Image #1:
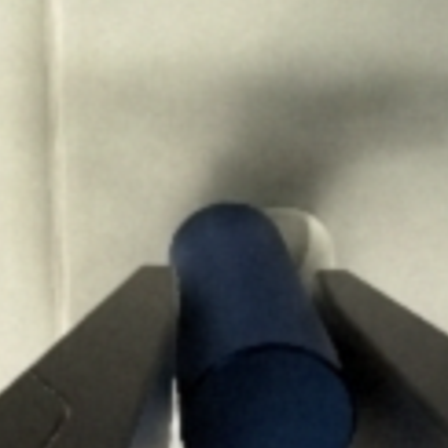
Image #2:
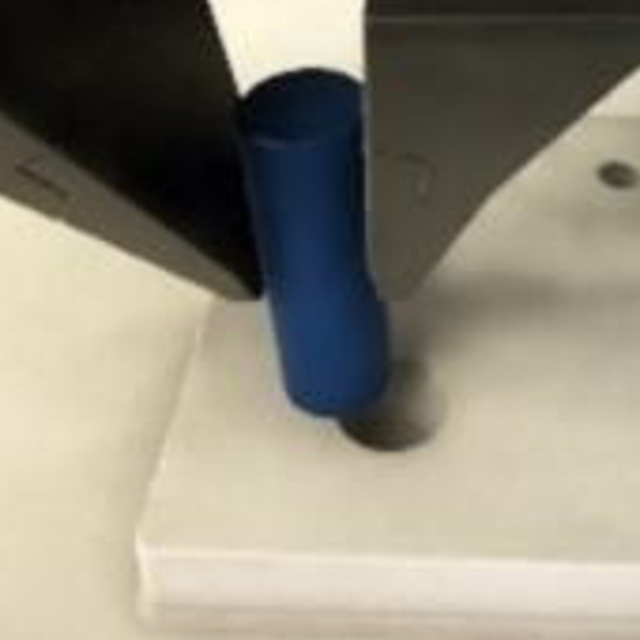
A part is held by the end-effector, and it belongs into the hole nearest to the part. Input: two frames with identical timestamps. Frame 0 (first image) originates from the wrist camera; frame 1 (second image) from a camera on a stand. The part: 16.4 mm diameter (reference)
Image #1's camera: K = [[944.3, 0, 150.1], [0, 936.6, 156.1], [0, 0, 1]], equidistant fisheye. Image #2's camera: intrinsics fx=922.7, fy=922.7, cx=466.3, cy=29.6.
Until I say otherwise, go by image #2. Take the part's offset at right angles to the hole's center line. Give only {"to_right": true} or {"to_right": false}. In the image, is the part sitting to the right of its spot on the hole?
{"to_right": false}

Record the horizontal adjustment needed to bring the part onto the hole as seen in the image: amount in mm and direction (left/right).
7.9 mm right

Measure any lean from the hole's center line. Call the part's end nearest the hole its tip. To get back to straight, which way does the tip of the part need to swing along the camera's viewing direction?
Toward the camera

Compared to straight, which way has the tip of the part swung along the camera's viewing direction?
Away from the camera

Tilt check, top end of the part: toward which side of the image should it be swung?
Right

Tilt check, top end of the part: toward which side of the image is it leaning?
Left

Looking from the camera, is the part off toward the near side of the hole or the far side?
Far side
